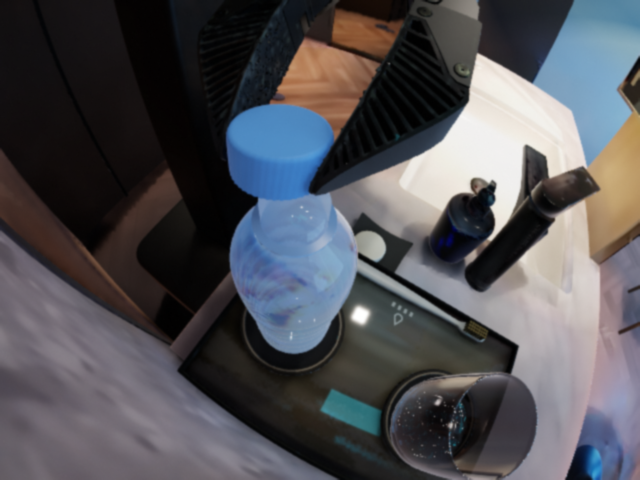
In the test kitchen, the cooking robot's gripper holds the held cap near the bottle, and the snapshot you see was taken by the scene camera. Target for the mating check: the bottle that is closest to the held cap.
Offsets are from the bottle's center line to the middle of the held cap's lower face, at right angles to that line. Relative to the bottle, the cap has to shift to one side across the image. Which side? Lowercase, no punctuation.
right
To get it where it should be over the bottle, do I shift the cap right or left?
right
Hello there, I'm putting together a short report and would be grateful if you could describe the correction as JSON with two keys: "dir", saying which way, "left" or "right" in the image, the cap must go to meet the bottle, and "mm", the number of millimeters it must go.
{"dir": "right", "mm": 5.1}
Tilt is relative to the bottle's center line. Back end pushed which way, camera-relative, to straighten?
Toward the camera.
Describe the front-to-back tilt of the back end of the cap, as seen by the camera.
Leaning away from the camera
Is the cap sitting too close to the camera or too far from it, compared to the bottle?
Too far
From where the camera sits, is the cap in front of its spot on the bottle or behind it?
behind
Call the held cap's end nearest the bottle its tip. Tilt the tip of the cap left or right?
Right
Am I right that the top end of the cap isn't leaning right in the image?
No
